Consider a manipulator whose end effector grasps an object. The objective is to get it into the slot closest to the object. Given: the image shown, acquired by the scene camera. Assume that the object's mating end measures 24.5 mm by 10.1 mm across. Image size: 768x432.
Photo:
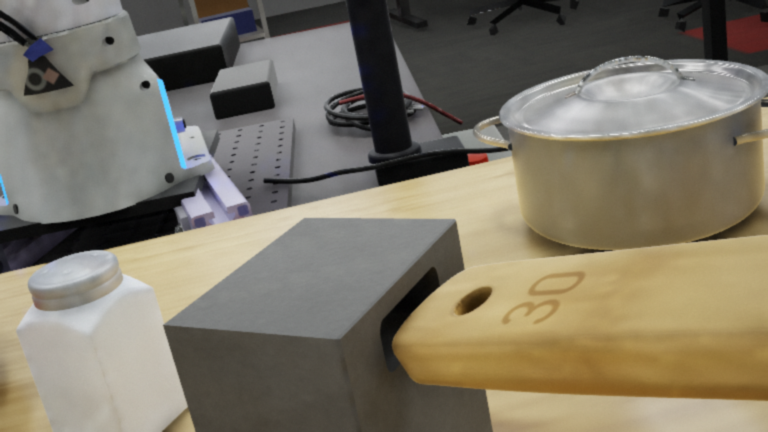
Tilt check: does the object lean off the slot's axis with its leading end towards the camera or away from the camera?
Away
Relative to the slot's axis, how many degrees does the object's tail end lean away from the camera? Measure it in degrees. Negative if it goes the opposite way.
-27
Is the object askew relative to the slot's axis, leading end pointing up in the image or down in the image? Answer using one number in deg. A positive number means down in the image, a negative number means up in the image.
+3
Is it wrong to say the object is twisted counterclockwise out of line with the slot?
No
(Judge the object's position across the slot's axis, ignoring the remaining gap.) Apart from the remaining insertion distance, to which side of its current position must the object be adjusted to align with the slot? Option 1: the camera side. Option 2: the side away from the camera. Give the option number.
2
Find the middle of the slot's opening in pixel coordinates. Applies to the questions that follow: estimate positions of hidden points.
[413, 317]
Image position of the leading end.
[427, 324]
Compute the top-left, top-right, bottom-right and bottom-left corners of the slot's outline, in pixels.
[435, 263], [444, 311], [389, 377], [377, 324]
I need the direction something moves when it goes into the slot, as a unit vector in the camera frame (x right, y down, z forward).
[-0.87, -0.01, 0.49]
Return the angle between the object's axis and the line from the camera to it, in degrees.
37
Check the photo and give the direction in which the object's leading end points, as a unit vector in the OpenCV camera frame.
[-0.56, 0.10, 0.82]
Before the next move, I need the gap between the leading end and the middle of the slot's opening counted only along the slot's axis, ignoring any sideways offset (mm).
4
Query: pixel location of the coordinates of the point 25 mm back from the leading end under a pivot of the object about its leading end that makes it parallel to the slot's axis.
[556, 333]
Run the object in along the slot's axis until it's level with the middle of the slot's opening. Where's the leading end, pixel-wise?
[409, 322]
